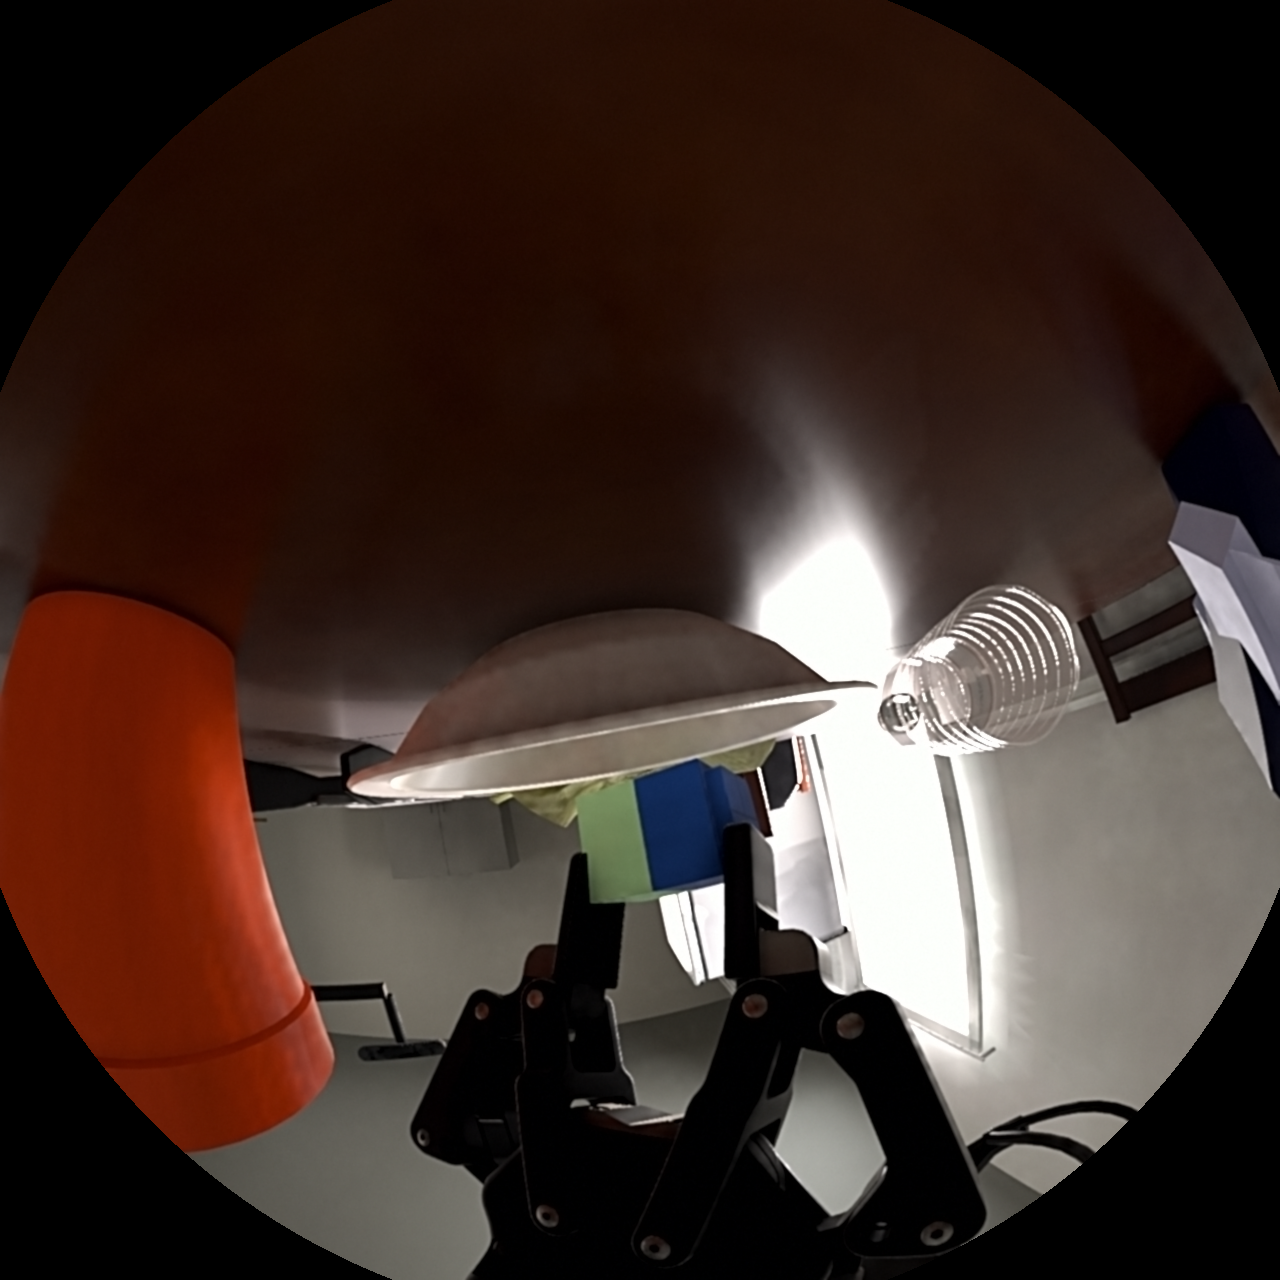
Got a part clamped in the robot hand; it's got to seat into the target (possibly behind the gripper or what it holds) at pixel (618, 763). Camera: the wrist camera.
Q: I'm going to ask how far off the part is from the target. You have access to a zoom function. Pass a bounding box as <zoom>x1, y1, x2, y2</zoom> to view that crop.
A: <zoom>240, 330, 1030, 1120</zoom>
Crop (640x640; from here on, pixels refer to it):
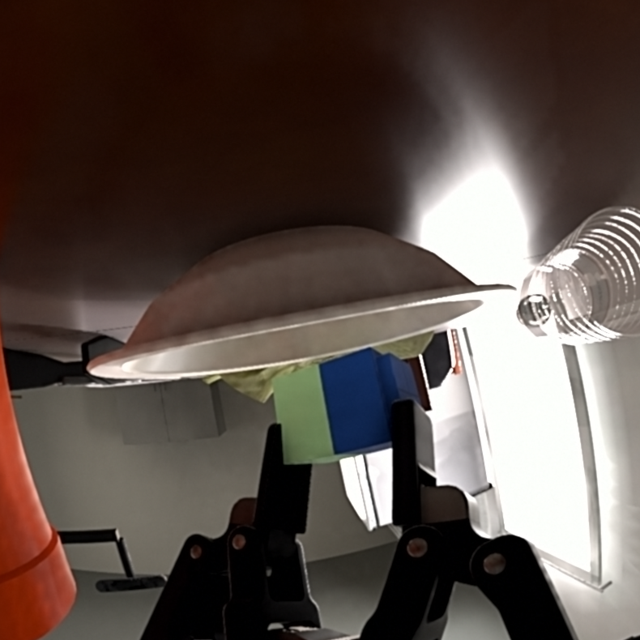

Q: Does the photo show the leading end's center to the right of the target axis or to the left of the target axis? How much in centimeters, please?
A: right, 1.0 cm

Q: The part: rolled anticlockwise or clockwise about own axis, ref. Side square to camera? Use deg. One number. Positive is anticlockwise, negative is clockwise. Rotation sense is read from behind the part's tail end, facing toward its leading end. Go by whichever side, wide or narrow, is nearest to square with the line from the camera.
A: 24

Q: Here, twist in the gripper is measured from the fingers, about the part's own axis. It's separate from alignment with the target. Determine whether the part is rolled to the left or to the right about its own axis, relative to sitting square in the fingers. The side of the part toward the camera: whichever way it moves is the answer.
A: right

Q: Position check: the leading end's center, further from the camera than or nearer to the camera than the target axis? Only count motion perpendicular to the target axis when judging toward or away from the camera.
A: further

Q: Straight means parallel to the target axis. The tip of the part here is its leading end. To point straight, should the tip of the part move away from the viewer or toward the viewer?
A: toward

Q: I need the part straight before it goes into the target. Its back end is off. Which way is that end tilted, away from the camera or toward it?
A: Toward the camera.
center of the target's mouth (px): (306,351)
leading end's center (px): (338,372)
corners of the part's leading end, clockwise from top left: (271,378), (370,345), (400,364), (315,391)
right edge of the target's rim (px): (479,312)
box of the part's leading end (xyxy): [271, 345, 400, 391]
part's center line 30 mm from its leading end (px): (354,450)
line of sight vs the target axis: 86°
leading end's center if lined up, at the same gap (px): (311,377)
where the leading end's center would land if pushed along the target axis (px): (333,348)
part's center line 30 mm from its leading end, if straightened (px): (354,449)
